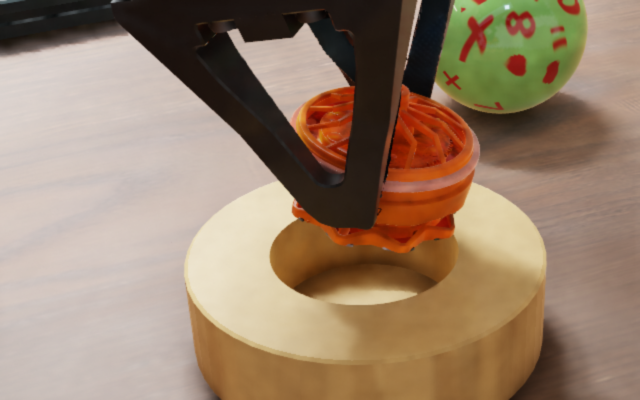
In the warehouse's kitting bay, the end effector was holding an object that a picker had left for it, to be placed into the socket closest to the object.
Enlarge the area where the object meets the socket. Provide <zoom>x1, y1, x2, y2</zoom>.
<zoom>210, 0, 600, 390</zoom>
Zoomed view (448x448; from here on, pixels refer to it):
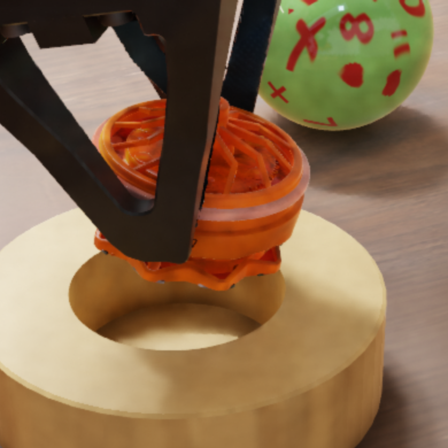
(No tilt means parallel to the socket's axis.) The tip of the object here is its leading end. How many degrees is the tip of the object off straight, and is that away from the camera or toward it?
3°, away from the camera
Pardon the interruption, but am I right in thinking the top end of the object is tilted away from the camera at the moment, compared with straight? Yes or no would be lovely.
No
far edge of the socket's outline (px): (174, 232)
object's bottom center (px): (187, 231)
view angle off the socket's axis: 57 degrees
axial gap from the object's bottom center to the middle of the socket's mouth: 14.7 mm
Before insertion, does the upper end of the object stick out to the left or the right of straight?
right
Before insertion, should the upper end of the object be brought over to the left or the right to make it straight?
left
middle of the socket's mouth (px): (176, 287)
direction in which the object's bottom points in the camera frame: [-0.11, 0.83, 0.54]
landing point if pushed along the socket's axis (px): (189, 282)
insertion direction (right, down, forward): [0.06, 0.86, 0.50]
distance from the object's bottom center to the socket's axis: 3.8 mm
